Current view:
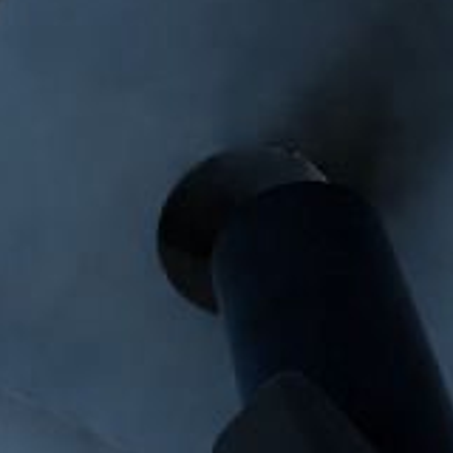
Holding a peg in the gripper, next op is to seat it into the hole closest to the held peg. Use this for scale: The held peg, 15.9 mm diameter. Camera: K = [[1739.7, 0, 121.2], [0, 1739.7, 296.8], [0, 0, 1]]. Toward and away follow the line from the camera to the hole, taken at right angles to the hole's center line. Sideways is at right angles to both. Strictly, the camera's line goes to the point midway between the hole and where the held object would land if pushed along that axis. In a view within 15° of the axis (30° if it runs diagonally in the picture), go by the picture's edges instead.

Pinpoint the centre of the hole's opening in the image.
(249, 233)

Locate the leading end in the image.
(299, 255)

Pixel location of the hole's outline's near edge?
(208, 158)

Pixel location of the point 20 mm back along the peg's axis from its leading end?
(340, 392)

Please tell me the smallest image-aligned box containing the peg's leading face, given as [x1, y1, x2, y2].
[210, 177, 387, 328]

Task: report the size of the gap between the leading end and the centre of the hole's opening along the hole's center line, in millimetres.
8.2 mm

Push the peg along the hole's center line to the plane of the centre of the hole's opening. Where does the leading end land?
(279, 220)

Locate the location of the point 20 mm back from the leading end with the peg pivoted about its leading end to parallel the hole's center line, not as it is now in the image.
(356, 357)

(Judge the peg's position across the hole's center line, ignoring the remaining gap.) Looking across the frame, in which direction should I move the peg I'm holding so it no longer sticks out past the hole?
To the left.

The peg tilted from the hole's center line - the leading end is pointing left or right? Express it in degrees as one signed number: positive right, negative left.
+6.9

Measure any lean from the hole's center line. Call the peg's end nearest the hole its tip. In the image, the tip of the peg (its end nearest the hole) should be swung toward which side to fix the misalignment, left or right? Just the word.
left

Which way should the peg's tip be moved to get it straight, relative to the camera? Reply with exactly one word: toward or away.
away
